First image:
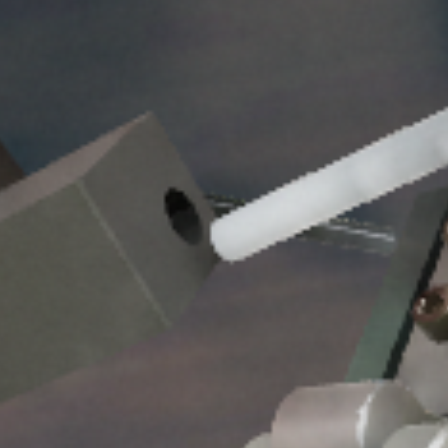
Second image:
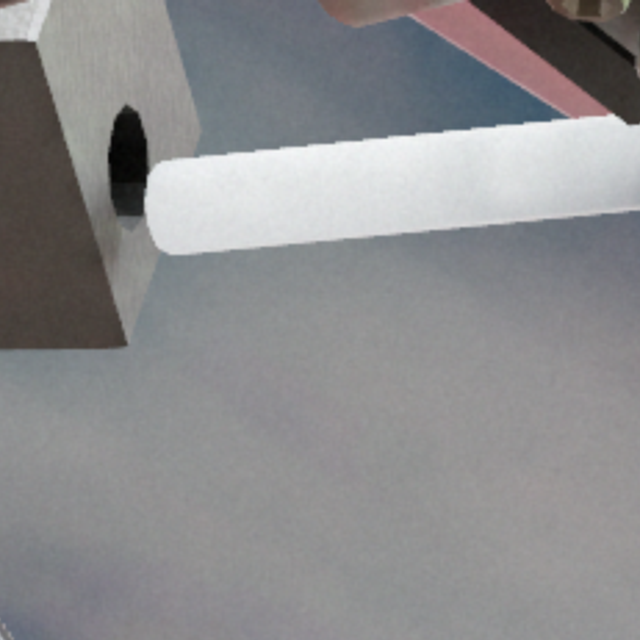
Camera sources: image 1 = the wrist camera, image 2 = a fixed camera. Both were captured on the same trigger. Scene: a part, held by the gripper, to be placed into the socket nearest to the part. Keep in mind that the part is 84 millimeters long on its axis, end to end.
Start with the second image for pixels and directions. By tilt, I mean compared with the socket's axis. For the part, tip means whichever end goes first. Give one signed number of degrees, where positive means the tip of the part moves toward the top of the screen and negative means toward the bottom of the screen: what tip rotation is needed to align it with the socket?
4
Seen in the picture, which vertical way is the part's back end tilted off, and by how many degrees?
Up, 4°
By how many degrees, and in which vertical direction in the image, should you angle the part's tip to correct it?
4° up
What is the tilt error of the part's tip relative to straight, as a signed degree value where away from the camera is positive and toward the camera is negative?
+2°
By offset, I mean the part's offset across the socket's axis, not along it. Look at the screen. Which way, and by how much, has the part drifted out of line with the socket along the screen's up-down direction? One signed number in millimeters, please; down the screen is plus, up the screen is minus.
+2.9 mm
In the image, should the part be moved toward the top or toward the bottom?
Top
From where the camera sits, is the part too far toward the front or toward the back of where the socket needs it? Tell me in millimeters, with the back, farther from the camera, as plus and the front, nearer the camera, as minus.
-4.8 mm
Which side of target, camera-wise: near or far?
Near.
